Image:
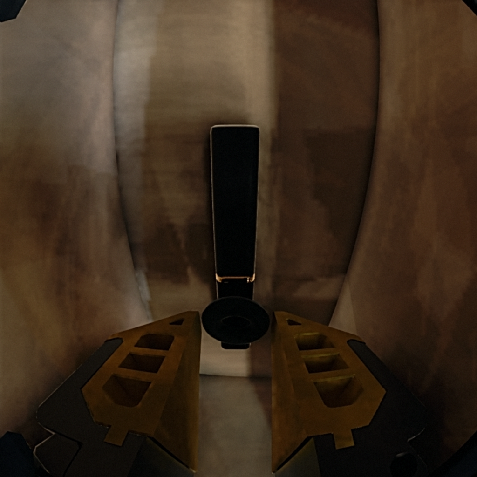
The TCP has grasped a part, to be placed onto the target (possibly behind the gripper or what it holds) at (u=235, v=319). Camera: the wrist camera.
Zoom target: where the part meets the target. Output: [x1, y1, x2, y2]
[140, 180, 350, 390]
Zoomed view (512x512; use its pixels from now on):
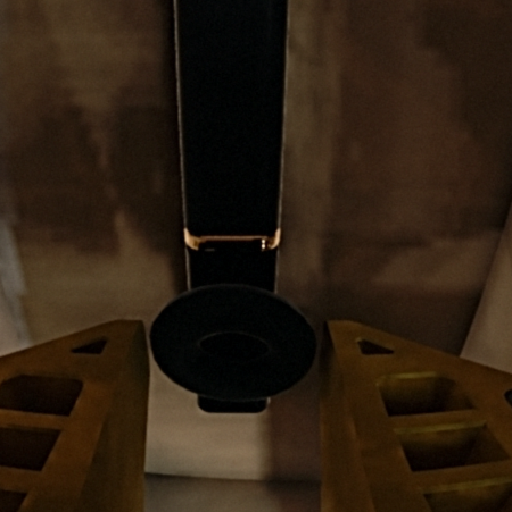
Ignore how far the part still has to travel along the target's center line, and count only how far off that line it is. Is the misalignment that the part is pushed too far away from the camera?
No
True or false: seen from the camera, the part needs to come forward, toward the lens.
False
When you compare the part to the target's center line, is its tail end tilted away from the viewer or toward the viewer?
Away
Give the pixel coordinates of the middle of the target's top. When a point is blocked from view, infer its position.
(232, 341)
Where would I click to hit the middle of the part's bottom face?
(234, 331)
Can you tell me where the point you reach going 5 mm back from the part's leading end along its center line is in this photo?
(233, 356)
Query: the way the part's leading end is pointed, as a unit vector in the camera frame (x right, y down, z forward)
[0.01, -0.55, 0.84]
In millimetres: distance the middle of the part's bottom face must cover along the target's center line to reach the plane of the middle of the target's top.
4.3 mm
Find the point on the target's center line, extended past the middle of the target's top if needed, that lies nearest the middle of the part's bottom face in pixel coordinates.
(231, 359)
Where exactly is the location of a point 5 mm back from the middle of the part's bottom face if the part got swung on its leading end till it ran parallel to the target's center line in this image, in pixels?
(233, 354)
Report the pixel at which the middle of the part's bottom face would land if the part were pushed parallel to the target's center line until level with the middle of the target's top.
(234, 313)
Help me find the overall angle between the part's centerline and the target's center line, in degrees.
5 degrees
